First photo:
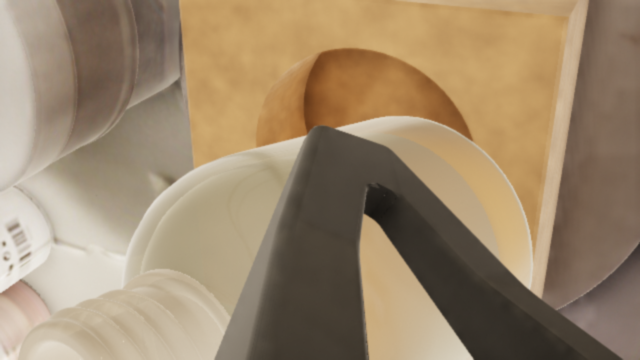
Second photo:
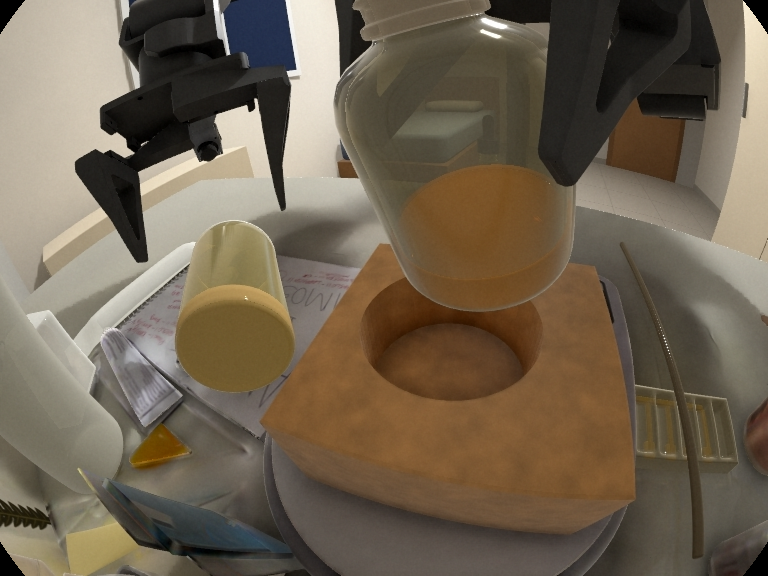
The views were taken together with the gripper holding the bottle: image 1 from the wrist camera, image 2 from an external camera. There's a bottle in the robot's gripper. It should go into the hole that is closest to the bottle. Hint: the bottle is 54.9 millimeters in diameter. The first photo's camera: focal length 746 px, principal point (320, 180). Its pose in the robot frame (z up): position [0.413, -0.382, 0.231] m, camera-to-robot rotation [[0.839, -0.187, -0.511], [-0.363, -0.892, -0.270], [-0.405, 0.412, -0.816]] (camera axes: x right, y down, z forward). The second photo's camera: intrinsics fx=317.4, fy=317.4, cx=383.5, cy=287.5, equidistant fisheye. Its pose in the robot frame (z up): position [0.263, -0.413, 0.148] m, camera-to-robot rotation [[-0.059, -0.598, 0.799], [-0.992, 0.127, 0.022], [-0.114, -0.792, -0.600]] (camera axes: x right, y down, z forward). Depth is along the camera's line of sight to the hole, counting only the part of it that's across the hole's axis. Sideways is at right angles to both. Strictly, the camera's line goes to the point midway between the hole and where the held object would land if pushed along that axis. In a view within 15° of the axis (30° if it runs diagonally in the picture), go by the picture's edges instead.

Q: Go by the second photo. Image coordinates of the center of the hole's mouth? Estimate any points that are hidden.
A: (452, 321)
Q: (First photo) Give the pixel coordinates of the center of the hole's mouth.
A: (360, 164)
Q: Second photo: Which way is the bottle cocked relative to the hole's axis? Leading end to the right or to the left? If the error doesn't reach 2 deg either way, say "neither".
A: right
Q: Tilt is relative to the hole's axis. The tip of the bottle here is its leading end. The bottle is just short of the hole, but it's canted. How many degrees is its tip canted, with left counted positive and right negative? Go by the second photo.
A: -11°
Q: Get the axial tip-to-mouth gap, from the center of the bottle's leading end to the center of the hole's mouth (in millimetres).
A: 16.3 mm
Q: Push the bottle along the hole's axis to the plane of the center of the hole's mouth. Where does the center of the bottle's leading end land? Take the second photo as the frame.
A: (482, 286)
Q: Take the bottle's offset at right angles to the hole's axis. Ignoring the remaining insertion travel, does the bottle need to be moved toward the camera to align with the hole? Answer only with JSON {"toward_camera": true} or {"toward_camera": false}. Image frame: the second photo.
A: {"toward_camera": true}
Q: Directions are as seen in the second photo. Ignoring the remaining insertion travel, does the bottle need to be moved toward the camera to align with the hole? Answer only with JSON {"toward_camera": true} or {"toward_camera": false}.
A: {"toward_camera": true}
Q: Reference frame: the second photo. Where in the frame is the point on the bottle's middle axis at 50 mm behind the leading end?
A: (448, 88)
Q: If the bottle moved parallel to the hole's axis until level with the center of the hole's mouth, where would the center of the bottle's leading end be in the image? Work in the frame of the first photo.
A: (437, 206)
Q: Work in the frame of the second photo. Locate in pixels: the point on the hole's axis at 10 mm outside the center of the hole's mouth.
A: (452, 295)
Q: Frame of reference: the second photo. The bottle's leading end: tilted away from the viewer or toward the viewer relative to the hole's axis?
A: away
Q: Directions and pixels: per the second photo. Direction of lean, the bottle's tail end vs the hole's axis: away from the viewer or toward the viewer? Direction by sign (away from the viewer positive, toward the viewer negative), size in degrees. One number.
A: -13
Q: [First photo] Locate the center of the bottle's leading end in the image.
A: (416, 239)
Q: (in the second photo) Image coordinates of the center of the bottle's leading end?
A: (485, 244)
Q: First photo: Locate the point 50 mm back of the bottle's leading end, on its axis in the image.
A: (260, 320)
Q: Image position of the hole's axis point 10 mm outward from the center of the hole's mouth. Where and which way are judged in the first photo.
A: (344, 181)
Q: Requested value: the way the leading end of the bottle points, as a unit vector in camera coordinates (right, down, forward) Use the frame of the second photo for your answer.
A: [0.35, 0.63, 0.69]
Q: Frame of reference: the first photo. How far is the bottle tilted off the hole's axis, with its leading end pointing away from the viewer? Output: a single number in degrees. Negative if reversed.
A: 1
